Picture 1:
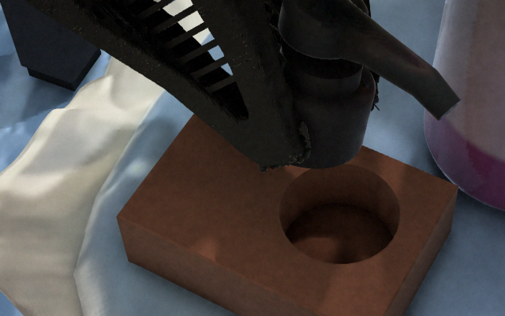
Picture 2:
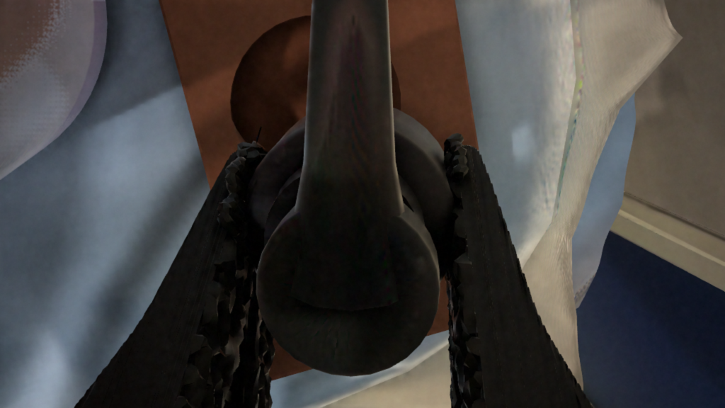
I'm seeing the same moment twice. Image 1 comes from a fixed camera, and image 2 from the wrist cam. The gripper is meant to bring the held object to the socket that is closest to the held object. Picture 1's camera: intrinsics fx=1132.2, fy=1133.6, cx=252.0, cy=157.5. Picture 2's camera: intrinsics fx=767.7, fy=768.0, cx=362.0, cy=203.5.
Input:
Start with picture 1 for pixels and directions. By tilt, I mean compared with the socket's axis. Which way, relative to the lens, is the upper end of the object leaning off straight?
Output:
Away from the lens
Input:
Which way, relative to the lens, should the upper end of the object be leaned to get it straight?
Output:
Toward the lens
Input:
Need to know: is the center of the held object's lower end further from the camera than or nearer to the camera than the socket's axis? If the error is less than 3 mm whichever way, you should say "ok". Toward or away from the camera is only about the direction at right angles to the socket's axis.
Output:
Further
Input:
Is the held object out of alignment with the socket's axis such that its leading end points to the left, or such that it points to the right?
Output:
Left
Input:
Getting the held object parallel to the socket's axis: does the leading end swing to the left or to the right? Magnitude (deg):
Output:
Right, 11 deg
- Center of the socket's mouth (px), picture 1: [339, 212]
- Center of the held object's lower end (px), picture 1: [304, 128]
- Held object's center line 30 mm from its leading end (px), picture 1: [326, 36]
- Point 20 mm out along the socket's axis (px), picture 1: [340, 170]
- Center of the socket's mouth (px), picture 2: [317, 104]
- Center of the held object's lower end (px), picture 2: [359, 197]
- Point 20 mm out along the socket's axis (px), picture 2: [335, 120]
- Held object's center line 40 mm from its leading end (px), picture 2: [330, 287]
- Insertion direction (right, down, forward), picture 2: [-0.21, -0.26, 0.94]
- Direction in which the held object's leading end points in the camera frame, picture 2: [0.07, -0.25, 0.97]
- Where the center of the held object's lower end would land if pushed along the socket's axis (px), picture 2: [327, 158]
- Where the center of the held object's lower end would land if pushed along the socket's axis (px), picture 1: [305, 195]
